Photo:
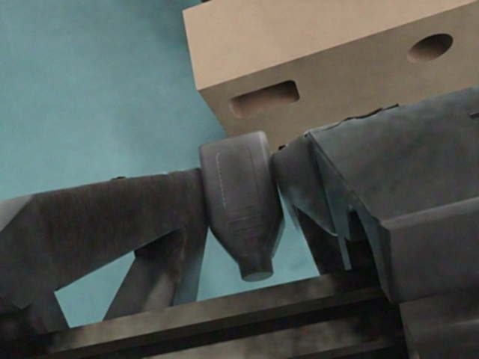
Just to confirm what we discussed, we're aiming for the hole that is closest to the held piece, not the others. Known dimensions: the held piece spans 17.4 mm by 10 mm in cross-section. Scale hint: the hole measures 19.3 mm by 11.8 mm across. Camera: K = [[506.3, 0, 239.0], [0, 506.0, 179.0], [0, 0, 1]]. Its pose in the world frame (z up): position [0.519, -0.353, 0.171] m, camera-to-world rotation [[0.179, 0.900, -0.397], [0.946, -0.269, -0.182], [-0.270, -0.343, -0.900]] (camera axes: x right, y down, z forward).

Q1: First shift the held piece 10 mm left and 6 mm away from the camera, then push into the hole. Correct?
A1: Not yet. That move goes the wrong way. Swing the held piece's rear end 4° away from the camera, pivoting on its leading end. Twist it 7° counterclockwise, as seen from its rear end. Move the held piece 10 mm right and 6 mm away from the camera. Then slide it straight in.

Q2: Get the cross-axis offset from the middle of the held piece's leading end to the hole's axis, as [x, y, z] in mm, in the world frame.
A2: [0.0, 9.5, -7.2]

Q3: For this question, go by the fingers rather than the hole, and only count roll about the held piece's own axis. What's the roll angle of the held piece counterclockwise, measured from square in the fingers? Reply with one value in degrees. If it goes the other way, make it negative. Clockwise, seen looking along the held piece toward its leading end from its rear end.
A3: -1

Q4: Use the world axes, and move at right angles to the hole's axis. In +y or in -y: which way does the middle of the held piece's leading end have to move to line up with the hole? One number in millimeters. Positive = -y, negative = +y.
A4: -9

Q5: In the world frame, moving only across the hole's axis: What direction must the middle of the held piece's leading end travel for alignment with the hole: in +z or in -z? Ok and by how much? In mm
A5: -z, 7 mm

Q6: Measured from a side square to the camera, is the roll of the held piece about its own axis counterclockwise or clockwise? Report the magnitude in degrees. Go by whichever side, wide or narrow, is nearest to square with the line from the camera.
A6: counterclockwise, 5°
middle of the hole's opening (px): (263, 100)
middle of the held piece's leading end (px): (233, 145)
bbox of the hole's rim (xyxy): [224, 78, 300, 119]
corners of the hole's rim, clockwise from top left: (224, 100), (293, 78), (300, 100), (236, 119)
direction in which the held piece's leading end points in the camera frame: [-0.16, -0.87, 0.46]
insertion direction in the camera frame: [-0.18, -0.90, 0.40]
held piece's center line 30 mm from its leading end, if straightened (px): (256, 258)
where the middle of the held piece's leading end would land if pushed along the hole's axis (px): (224, 97)
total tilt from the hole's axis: 4°
